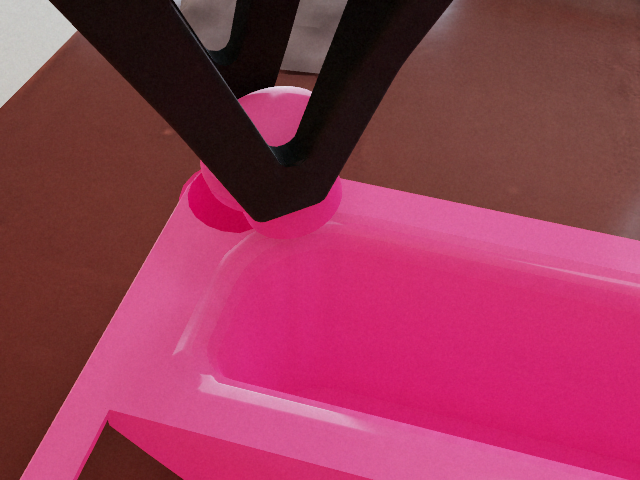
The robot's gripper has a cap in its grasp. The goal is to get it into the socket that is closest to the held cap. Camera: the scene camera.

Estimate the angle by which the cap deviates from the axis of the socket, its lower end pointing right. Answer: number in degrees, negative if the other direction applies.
+16.7
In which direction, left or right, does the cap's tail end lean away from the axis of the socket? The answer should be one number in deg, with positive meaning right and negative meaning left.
-16.7
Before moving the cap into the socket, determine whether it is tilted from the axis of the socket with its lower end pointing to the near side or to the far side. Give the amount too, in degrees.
Far side, 6.5°
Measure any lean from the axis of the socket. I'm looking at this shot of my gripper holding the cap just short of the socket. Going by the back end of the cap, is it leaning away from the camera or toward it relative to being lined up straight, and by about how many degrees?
Toward the camera, 6.5°
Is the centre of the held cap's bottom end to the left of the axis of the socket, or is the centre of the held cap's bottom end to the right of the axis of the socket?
Right
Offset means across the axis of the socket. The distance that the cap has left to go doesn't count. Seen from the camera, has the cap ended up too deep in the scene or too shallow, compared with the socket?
Too shallow
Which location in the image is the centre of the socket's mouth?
[241, 195]
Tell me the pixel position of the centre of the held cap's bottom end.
[293, 197]
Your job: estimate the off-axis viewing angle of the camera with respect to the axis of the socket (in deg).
46.9°
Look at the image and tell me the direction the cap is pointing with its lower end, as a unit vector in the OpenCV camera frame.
[0.23, 0.57, 0.79]
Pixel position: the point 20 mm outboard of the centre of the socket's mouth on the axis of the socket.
[238, 124]
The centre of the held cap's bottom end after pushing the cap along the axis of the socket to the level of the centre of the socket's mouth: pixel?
[292, 213]
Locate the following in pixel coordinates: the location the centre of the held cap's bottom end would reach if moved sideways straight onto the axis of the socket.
[240, 179]
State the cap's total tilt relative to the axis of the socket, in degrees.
17.9°
